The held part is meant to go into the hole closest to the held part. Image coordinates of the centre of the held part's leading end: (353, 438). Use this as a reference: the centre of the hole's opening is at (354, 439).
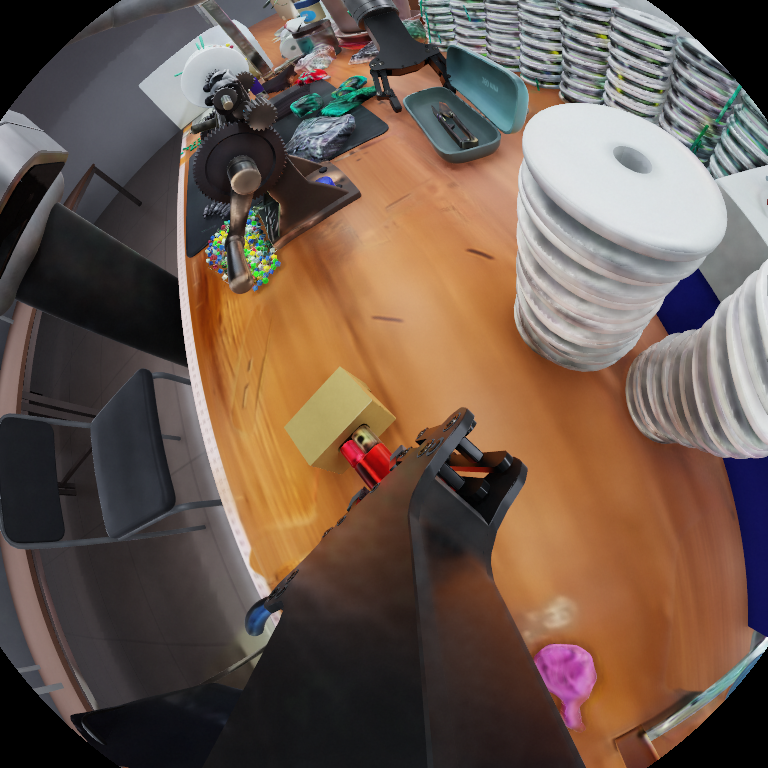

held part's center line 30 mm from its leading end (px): (383, 474)
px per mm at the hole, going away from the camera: 0.9
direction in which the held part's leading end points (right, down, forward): [-0.56, -0.51, 0.65]
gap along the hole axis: 0.0008 m
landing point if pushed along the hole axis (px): (353, 437)

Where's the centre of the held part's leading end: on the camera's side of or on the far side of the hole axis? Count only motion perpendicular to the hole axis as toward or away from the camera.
camera's side

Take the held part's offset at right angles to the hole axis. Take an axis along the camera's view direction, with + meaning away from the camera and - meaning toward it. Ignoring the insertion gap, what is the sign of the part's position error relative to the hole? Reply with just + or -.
-

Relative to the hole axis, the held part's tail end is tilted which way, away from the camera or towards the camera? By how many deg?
towards, 7.3°

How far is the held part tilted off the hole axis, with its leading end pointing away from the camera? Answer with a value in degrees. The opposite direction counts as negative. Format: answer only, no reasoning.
+7.3
